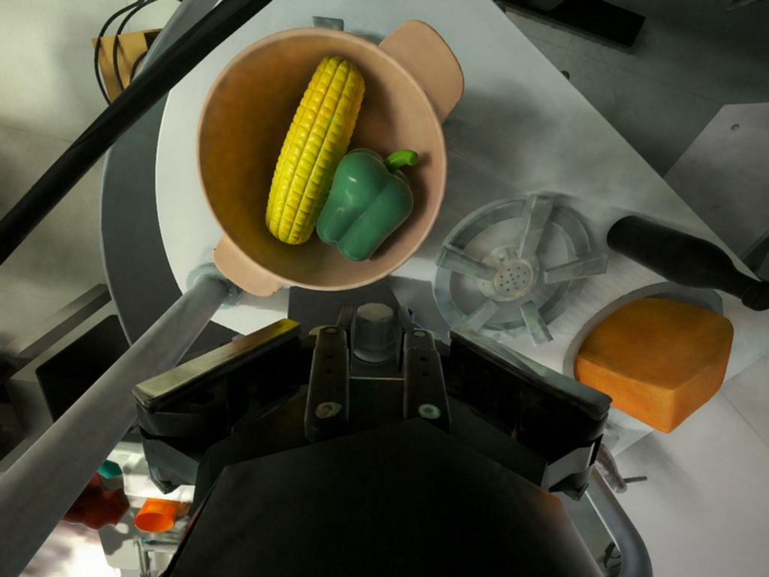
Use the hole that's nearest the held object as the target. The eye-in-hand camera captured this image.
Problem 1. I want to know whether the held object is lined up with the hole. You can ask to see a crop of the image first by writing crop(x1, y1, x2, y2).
crop(310, 290, 430, 410)
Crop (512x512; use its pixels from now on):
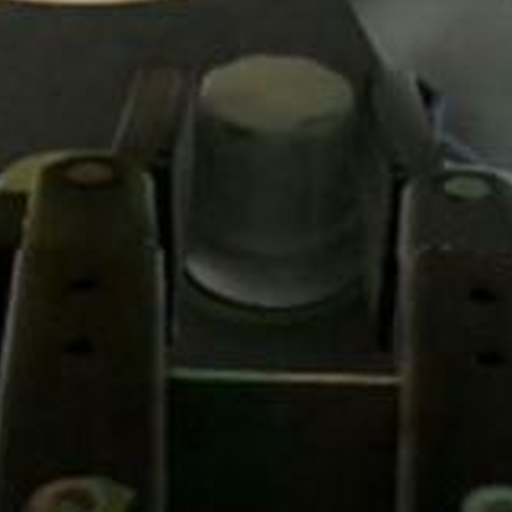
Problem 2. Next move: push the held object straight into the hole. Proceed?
No. Swing the held object's tail end 3° left, pivoting on its leading end. Shift the held object 0.0046 m farther from the camera. Then guide it straight in.
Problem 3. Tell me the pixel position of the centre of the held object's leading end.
[274, 247]
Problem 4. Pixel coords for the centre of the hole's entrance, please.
[274, 239]
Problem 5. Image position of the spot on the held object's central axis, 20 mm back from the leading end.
[275, 119]
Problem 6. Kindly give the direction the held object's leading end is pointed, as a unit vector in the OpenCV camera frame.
[-0.02, 0.89, 0.46]
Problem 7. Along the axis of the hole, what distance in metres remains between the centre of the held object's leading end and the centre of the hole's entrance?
0.0024 m
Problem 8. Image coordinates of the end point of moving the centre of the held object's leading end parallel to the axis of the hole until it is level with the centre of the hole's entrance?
[275, 261]
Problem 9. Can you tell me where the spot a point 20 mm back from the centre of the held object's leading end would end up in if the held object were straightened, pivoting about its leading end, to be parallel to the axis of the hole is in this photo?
[266, 120]
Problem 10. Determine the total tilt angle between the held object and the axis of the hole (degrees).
3°
